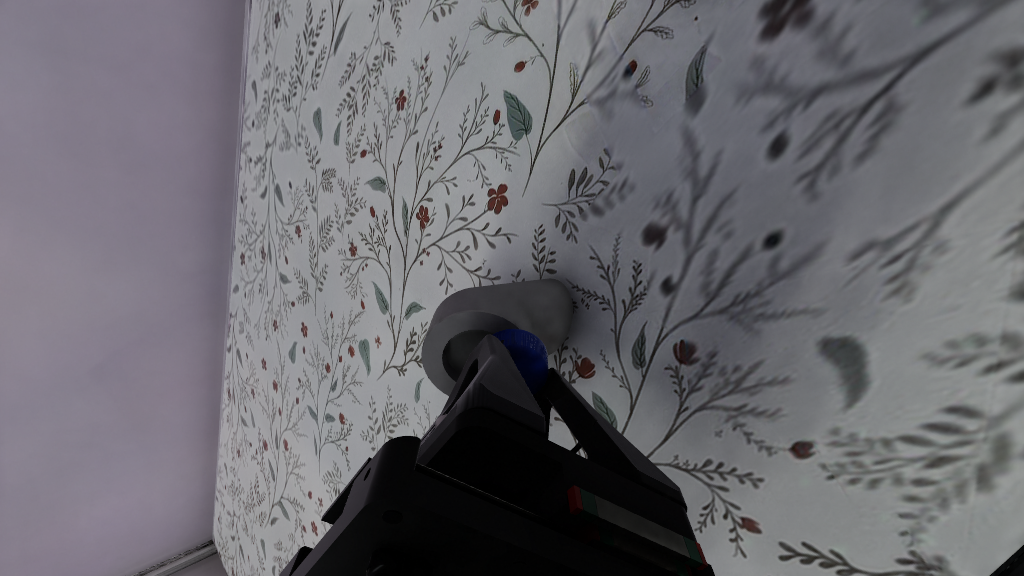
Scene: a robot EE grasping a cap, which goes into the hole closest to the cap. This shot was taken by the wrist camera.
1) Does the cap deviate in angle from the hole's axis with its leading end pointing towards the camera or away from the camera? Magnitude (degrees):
Towards, 4 deg
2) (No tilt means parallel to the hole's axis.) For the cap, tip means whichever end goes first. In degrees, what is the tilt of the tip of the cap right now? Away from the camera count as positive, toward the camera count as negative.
-4°
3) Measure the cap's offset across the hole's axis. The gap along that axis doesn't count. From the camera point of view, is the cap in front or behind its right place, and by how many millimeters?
In front, 4.7 mm
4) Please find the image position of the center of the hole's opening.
(477, 360)
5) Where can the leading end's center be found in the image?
(513, 356)
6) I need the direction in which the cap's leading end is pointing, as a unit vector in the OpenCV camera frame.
[0.00, -0.48, 0.87]
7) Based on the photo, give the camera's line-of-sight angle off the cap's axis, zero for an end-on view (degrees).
38 deg
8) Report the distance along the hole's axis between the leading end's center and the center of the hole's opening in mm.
1.8 mm
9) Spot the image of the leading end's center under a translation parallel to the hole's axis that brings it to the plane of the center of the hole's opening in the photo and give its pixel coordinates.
(513, 354)
